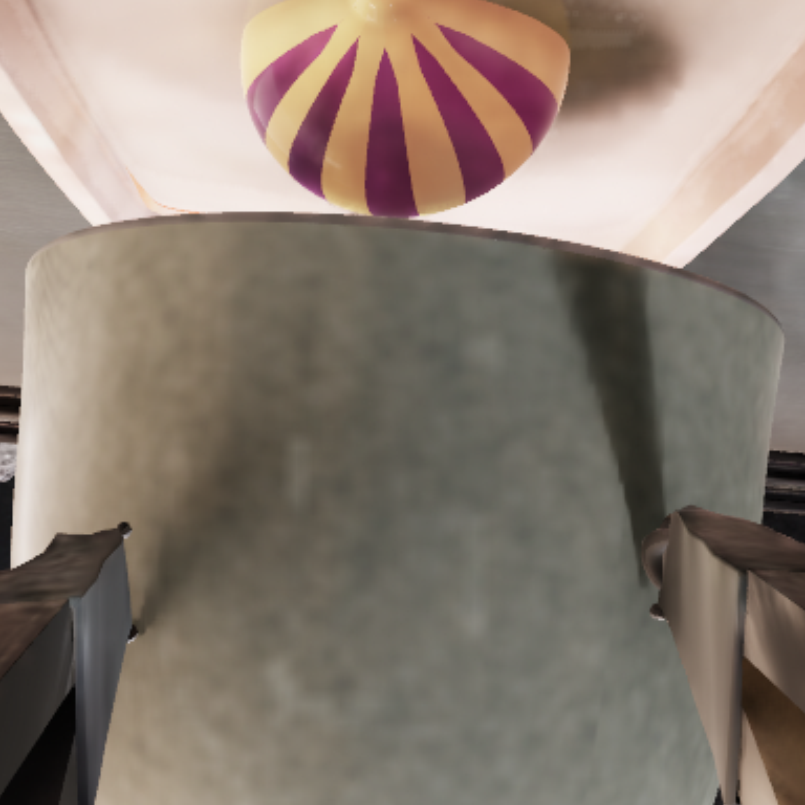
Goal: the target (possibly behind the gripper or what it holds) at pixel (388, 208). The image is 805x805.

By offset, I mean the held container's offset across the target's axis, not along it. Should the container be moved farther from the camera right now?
No
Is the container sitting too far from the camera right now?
Yes
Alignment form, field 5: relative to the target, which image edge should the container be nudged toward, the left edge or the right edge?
Left edge
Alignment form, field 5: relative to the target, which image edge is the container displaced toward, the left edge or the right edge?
Right edge
